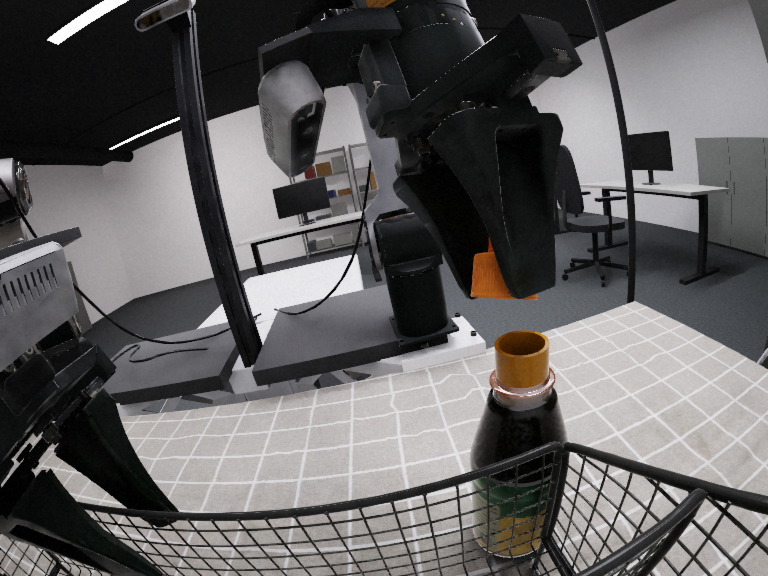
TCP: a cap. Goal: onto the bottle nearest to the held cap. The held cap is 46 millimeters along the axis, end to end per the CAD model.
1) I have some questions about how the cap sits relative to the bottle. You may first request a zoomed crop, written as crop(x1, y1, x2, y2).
crop(450, 260, 570, 380)
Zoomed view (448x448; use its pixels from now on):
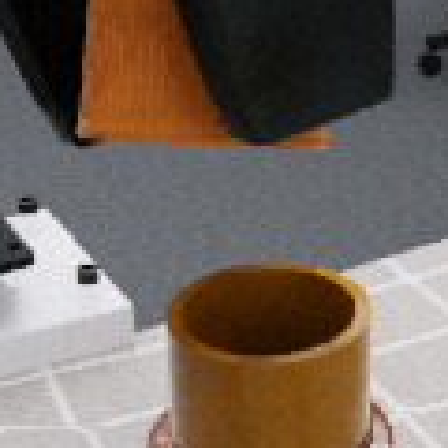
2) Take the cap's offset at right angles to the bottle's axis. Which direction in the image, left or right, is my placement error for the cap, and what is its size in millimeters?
Left, 7 mm
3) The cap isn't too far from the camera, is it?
Yes, it is.
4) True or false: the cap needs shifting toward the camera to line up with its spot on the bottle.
True
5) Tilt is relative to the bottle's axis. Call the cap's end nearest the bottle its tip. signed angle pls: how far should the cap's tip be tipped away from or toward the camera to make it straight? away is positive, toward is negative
+20.2°
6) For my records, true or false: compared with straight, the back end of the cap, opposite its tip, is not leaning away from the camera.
False
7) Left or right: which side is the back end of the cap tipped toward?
Right
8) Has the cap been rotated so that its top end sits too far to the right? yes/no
yes
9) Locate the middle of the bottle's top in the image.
(268, 310)
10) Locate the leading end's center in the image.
(202, 142)
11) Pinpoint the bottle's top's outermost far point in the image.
(264, 262)
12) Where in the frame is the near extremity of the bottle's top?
(272, 364)
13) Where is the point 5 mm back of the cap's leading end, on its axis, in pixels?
(204, 102)
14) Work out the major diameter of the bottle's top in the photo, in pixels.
207
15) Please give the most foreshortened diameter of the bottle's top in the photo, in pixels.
101
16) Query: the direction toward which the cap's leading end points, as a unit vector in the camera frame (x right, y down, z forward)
[-0.04, 1.00, 0.00]
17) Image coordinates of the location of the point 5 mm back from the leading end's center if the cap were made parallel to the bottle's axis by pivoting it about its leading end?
(199, 104)
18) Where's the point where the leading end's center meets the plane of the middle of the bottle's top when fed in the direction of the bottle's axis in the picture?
(209, 263)
